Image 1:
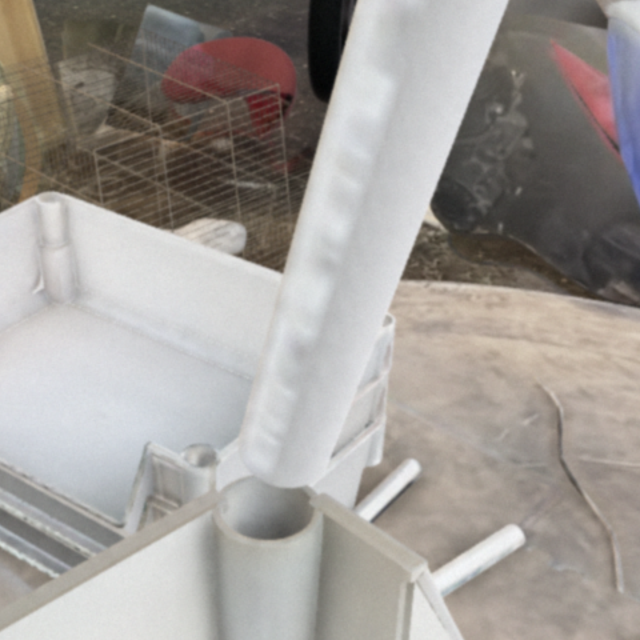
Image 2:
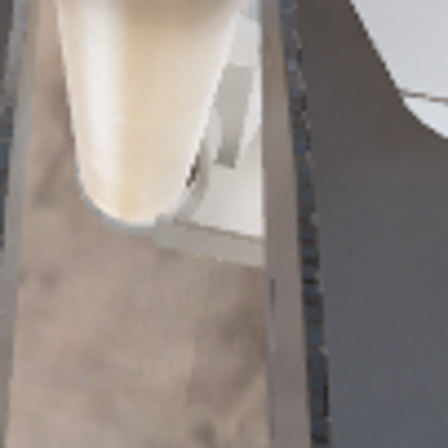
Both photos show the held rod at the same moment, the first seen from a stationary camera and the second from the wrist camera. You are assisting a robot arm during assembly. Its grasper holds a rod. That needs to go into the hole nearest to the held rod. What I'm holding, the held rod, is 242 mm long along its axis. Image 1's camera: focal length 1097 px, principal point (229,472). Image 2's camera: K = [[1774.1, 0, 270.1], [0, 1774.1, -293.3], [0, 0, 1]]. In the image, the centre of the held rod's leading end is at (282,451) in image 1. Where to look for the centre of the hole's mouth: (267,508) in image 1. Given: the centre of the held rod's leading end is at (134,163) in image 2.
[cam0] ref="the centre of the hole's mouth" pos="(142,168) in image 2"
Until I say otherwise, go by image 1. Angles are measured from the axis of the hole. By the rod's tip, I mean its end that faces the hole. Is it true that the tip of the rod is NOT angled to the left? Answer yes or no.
no
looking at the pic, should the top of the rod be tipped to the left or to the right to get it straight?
left
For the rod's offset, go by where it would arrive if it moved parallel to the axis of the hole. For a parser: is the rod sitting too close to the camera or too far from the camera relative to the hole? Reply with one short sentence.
It is too close to the camera.
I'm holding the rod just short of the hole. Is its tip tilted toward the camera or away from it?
Away from the camera.
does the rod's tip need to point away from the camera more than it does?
no
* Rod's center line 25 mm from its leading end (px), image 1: (319,340)
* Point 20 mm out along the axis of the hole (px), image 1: (268,407)
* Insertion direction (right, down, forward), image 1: [0.02, 0.78, 0.62]
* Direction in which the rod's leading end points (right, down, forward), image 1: [-0.16, 0.58, 0.80]
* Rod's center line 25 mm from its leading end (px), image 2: (137,134)
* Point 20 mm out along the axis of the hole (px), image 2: (128,197)
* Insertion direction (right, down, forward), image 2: [0.02, 0.08, 1.00]
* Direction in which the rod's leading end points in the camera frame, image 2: [-0.08, 0.37, 0.93]
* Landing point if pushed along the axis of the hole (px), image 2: (144,145)
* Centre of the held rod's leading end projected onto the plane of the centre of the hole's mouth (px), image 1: (281,515)
